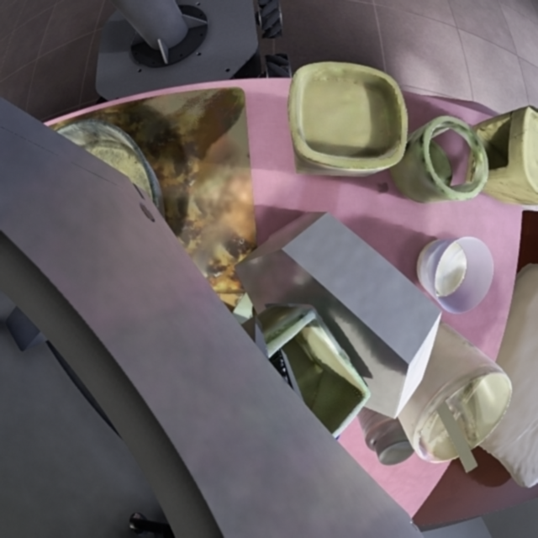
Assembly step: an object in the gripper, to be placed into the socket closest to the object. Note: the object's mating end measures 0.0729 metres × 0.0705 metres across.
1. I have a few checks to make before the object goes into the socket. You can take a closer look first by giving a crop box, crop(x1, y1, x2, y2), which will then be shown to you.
crop(210, 190, 460, 440)
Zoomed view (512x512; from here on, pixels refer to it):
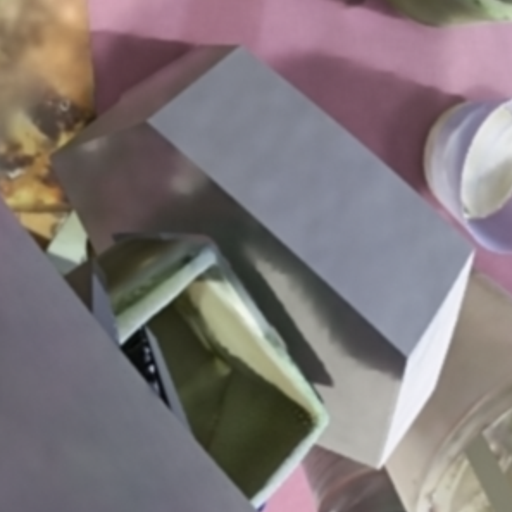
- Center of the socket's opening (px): (209, 315)
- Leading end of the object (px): (220, 321)
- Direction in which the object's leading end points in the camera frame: [0.75, -0.57, 0.33]
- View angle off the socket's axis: 72°
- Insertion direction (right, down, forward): [0.71, -0.59, 0.38]
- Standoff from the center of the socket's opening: 5.7 mm
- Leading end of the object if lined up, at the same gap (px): (198, 326)
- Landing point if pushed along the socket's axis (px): (232, 309)
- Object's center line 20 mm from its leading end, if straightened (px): (177, 366)

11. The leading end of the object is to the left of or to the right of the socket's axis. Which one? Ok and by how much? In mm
Right, 4.1 mm

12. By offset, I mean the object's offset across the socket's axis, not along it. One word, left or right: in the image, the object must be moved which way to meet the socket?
left

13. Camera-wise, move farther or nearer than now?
Farther

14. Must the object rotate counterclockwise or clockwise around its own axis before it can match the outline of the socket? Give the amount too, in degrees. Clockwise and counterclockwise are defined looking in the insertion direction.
Clockwise, 3°

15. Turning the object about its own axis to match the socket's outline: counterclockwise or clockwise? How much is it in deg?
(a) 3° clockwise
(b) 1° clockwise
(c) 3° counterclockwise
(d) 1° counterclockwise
a

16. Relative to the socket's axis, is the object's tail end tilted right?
No

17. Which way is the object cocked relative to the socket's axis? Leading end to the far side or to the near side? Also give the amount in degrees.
Near side, 2°
